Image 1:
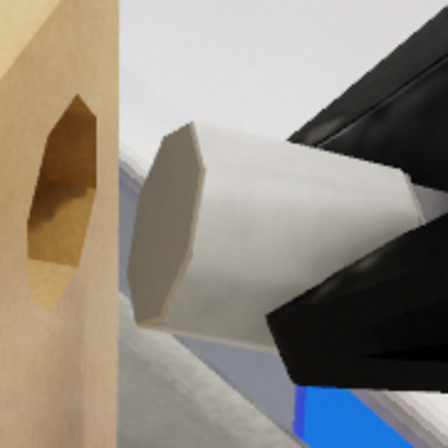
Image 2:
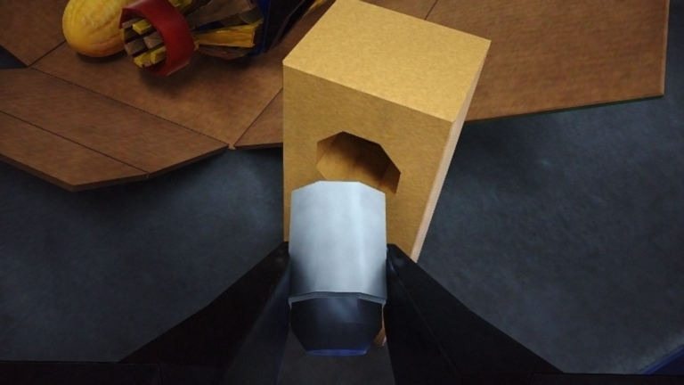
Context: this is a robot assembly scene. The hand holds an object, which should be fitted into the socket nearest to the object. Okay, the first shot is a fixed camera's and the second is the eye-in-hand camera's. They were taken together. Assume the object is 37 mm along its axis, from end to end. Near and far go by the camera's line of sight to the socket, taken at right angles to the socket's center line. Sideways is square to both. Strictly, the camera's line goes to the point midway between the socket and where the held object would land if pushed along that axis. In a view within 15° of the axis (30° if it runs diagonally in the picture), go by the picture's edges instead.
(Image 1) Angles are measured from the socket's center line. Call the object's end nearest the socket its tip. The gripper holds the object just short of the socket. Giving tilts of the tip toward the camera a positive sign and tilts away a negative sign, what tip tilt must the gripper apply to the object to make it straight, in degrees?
-30°
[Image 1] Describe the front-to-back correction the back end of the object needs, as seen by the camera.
Leaning toward the camera
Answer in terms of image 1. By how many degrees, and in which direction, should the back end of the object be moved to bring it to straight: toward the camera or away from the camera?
30°, toward the camera
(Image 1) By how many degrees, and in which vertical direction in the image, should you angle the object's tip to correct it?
2° down
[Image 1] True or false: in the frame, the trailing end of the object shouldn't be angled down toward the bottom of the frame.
True
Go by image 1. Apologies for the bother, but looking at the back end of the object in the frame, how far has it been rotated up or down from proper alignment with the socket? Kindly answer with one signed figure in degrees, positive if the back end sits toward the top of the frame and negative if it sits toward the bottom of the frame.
-2°
